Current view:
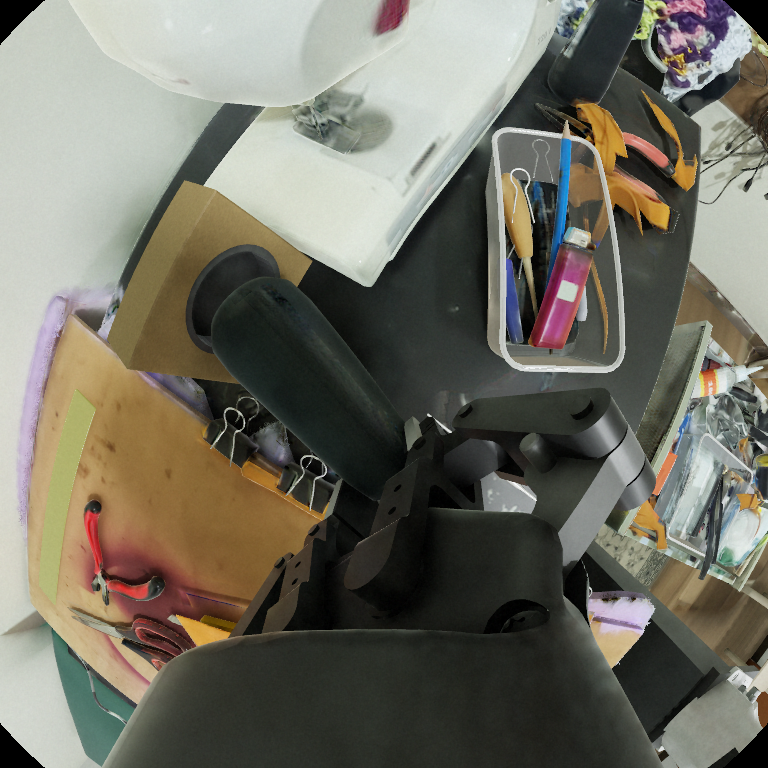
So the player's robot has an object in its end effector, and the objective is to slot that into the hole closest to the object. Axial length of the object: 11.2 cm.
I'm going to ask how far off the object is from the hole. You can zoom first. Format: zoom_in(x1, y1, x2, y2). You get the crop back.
zoom_in(170, 150, 550, 530)
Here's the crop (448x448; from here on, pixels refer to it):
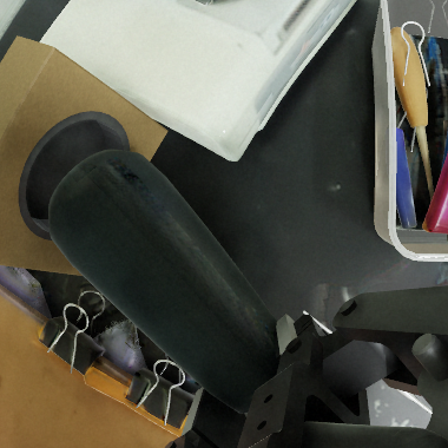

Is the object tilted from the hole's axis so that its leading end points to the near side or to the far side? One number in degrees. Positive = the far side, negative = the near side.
-16

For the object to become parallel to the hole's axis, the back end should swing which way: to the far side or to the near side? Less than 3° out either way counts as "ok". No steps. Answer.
near side

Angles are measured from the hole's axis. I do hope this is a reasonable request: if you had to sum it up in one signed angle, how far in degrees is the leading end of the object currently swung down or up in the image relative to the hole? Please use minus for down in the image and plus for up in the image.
+13°

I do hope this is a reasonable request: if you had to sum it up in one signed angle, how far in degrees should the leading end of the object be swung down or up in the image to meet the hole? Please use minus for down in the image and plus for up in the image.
-13°

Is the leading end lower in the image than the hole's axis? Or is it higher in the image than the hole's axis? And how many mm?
0 mm
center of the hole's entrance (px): [78, 178]
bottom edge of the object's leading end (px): [53, 220]
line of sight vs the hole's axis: 44°
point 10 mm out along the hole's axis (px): [91, 187]
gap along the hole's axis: 7 mm
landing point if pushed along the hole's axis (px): [77, 179]
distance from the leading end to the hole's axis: 0 mm
